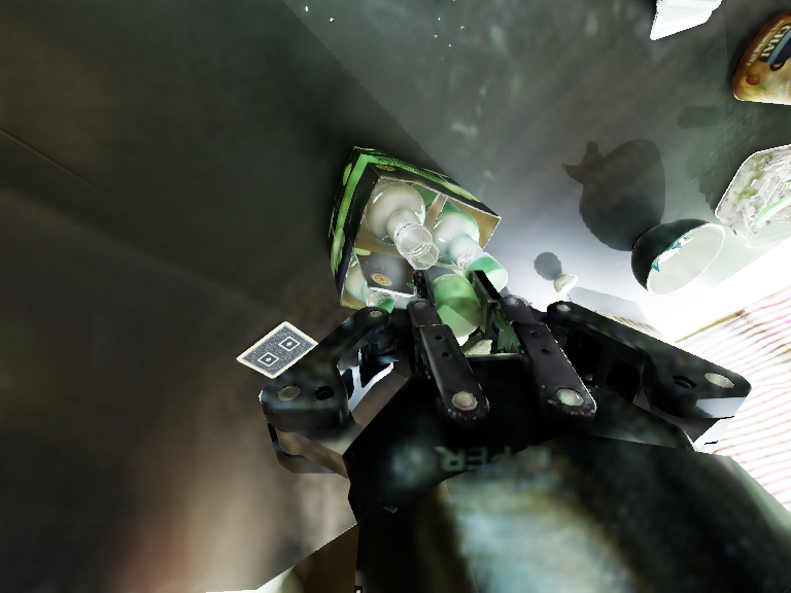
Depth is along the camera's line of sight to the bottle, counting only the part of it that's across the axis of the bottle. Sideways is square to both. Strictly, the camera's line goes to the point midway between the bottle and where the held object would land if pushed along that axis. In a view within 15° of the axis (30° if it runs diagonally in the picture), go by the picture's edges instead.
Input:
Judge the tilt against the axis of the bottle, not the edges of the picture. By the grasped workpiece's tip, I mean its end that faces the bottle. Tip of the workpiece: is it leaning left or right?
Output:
Right.
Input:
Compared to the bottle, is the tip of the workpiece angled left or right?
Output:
Right.
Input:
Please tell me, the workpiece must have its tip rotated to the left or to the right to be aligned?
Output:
To the left.
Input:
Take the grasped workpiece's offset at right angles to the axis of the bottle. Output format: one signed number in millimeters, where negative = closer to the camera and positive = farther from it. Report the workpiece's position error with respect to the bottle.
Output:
2.6
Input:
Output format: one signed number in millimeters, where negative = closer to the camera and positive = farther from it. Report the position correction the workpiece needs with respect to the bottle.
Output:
-2.6
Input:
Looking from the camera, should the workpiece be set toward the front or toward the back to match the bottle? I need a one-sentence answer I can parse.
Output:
It should be set toward the front.
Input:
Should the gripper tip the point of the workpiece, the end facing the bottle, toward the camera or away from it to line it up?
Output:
Toward the camera
